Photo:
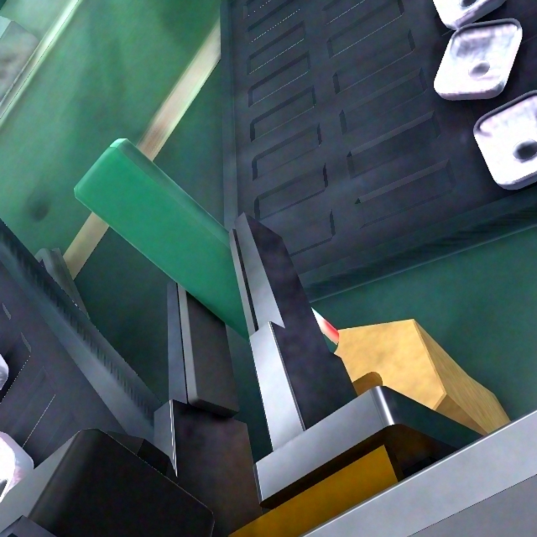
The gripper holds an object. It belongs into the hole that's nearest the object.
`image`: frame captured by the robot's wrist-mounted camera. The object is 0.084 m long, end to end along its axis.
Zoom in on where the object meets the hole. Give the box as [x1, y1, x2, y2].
[90, 140, 420, 470]
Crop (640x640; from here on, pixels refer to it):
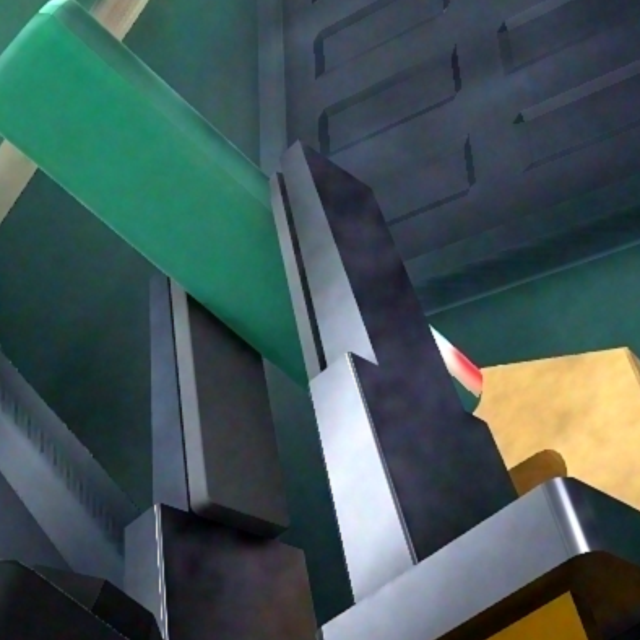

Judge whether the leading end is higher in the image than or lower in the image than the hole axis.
Higher

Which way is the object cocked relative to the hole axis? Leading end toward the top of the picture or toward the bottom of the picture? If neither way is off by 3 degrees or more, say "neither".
neither

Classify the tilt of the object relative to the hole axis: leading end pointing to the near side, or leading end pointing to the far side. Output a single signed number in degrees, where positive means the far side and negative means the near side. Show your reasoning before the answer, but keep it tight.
If it were straight, the object would be seen about 52° from end-on
It's seen about 63° from end-on
Its back end leans 63 - 52 = 11° to the far side, so its leading end points to the near side
=> -11
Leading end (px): (439, 421)
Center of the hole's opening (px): (512, 495)
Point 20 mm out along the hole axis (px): (439, 435)
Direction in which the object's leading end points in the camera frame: [0.71, 0.65, 0.29]

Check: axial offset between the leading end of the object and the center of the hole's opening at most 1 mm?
No
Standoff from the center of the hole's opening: 21.7 mm
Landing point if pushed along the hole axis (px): (518, 487)
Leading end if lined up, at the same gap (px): (432, 430)
